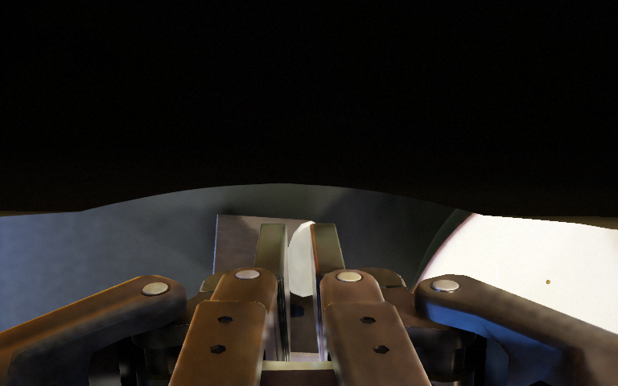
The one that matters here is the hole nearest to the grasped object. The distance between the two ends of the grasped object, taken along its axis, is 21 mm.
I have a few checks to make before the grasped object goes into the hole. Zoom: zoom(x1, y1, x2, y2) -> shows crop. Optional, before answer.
zoom(200, 180, 380, 360)
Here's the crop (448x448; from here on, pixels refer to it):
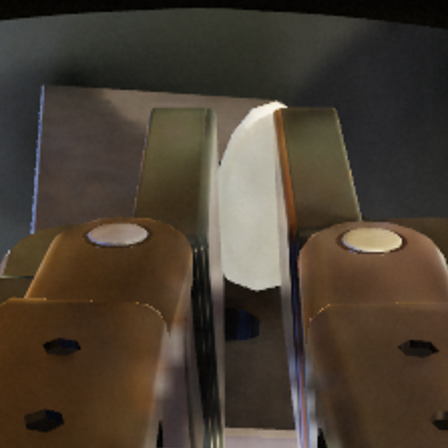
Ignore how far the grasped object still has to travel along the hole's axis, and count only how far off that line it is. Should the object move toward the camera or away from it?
toward
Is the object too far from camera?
Yes
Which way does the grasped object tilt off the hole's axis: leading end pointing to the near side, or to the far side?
Near side
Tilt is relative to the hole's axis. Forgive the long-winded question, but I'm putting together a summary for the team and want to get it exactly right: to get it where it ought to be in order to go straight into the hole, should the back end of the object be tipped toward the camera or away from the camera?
Toward
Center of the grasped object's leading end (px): [256, 289]
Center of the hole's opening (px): [182, 321]
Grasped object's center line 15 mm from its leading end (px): [270, 155]
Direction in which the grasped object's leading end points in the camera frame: [-0.10, 0.98, 0.19]
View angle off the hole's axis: 62°
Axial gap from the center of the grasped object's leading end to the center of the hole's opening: 3 mm
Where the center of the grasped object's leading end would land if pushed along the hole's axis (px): [253, 313]
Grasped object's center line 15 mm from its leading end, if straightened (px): [271, 161]
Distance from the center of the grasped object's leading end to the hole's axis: 8 mm
